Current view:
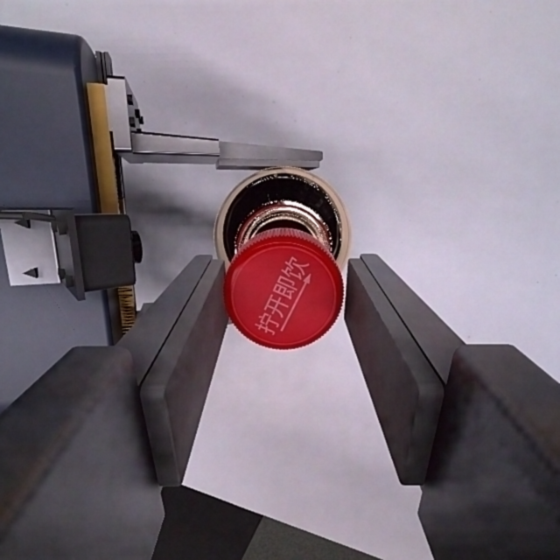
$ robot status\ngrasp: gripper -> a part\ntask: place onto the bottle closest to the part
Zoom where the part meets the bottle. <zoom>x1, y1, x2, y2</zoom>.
<zoom>190, 180, 380, 370</zoom>
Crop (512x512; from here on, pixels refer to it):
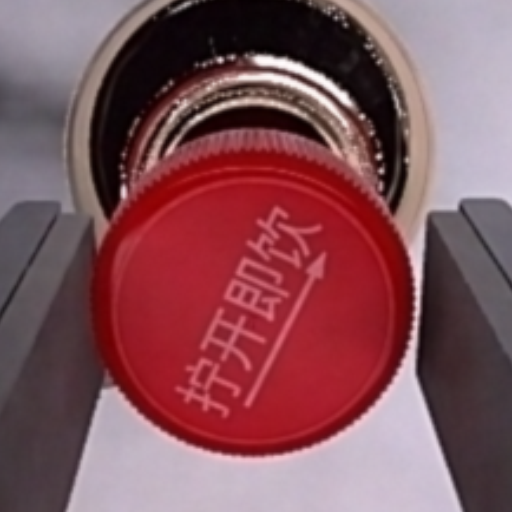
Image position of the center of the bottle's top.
(253, 208)
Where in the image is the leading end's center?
(251, 275)
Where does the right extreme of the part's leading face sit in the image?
(398, 275)
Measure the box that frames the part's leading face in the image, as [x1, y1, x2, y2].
[104, 128, 398, 410]
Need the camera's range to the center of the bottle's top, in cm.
9.8 cm
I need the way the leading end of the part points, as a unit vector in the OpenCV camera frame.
[0.00, -0.28, 0.96]
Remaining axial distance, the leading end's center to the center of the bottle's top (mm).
Hard to tell when looking along the axis: probably 0 to 8 mm. A side view would help.
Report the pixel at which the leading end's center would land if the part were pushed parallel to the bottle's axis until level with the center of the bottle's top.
(251, 264)
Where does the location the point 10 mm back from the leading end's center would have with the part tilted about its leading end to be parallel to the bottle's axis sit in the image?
(252, 299)
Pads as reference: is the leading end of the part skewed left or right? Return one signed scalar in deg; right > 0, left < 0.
0
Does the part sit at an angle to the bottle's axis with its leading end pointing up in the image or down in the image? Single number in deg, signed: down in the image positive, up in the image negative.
-4
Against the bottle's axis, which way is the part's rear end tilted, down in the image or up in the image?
down
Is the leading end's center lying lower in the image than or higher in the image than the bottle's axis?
lower
